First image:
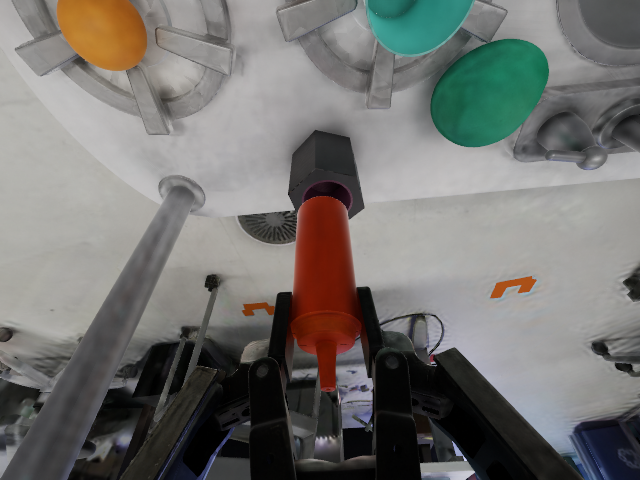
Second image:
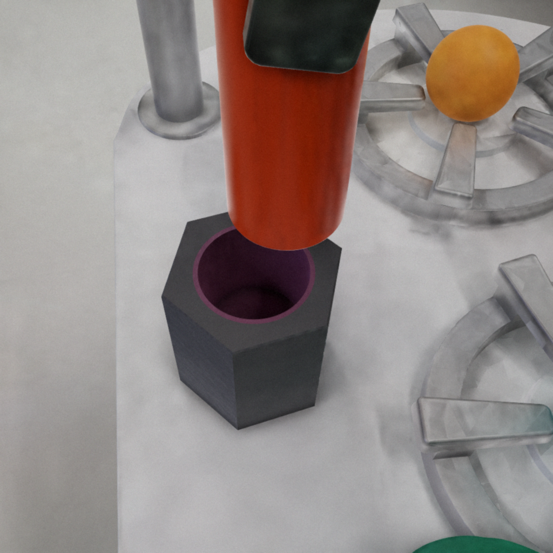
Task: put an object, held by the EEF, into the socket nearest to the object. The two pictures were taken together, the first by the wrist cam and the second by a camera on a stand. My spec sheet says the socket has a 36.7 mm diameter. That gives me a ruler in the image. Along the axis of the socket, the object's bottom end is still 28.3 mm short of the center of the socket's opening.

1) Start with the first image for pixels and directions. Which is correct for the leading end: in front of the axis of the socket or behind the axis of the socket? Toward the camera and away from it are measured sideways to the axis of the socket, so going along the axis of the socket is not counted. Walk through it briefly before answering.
The first image: leading end at [322, 215], socket at [327, 201]
The second image: leading end at [286, 204], socket at [254, 270]
Let g be the gap along the axis, d the offset away from the first image's camera, and s the offset to the right in the first image
s ≈ -3.7 mm
In the first image it looks 9.4 mm out along the axis: 0.61 g + 0.79 d + 0.01 s = 9.4
In the second image it looks 9.7 mm across the axis (right is positive): -1.0 d + 0.05 s = 9.7
Solving: g = 28.3 mm, d = -9.9 mm
=> In front
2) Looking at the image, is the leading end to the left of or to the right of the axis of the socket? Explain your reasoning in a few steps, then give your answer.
Leading end at [322, 215], socket at [327, 201]
Gap along the axis ≈ 28.3 mm
Pushed straight in, it lands at [322, 191]
Its miss has a component of 4.9 px to the left
Scale that way ≈ 1.3 px/mm
Offset = 4.9 / 1.3 = 3.8 mm
=> Left
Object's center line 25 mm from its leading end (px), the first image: [323, 241]
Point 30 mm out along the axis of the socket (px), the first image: [328, 227]
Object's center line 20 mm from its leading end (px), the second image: [287, 156]
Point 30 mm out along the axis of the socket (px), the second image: [253, 212]
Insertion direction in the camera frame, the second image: [-0.02, 0.56, 0.83]
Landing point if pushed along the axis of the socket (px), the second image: [283, 259]
